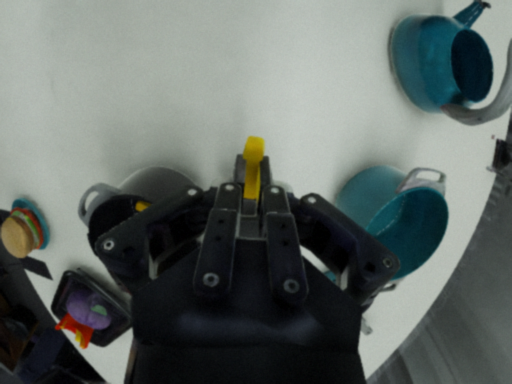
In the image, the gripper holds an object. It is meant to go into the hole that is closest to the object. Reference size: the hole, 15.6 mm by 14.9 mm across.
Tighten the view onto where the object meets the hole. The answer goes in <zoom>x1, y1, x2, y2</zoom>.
<zoom>190, 130, 300, 240</zoom>
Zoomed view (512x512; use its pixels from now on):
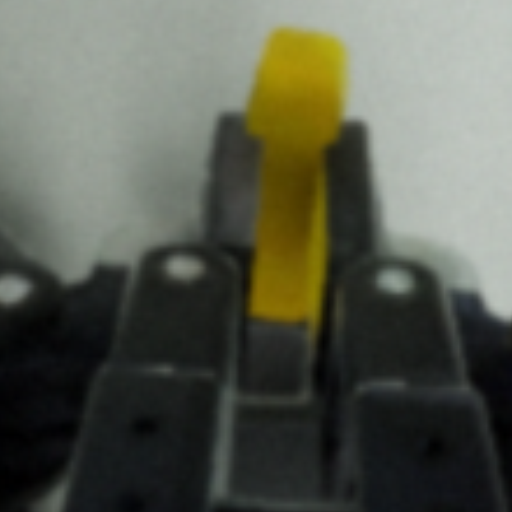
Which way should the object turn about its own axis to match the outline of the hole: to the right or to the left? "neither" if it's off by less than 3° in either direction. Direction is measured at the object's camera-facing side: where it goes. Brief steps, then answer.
Across its leading end, its midline runs from (248, 295) to (306, 306)
Matched to the hole, that would run from (248, 299) to (306, 302)
So it's rolled about 9° to the left
Answer: Right
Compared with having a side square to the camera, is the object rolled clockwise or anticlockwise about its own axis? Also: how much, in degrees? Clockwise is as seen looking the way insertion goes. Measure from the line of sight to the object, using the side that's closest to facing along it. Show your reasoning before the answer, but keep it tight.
Across its leading end, its midline runs from (248, 295) to (306, 306)
Square to the camera, that would run from (248, 298) to (306, 303)
So it's rolled about 6° clockwise
Answer: 6° clockwise
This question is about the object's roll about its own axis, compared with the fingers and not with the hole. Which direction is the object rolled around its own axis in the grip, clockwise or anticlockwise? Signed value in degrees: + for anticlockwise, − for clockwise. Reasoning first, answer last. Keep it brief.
Across its leading end, its midline runs from (248, 295) to (306, 306)
Square in the fingers, that would run from (248, 298) to (306, 302)
So it's rolled about 8° clockwise
Answer: -8
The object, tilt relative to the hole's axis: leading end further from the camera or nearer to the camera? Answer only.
Further
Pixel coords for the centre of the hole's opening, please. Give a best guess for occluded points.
(262, 362)
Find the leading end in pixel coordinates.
(277, 300)
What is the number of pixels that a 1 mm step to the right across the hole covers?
5.6
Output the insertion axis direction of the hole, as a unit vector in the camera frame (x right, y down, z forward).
[-0.07, 0.66, 0.75]
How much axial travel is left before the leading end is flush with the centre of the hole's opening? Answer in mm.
16.9 mm
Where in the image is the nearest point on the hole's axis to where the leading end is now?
(266, 301)
